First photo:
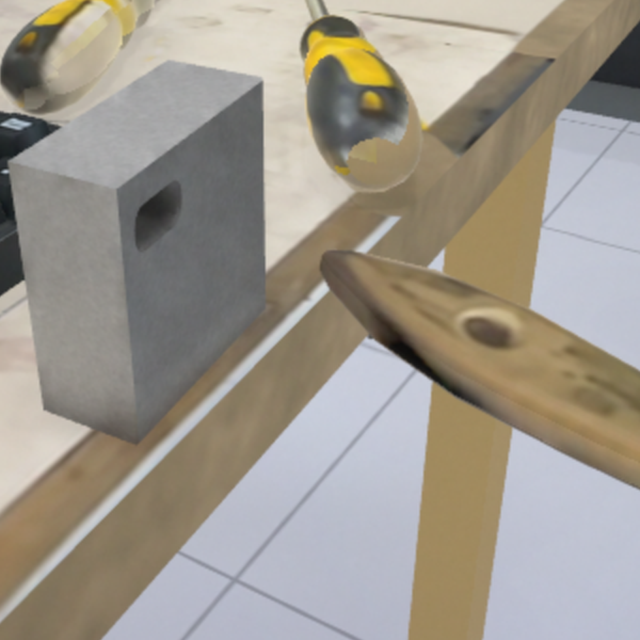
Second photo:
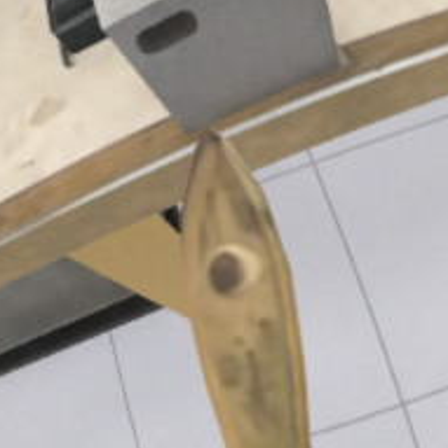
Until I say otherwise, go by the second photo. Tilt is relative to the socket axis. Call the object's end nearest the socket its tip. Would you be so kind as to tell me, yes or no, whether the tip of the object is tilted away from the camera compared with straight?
No

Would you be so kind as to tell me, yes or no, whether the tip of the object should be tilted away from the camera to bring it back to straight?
Yes

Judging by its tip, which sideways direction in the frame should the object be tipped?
Left
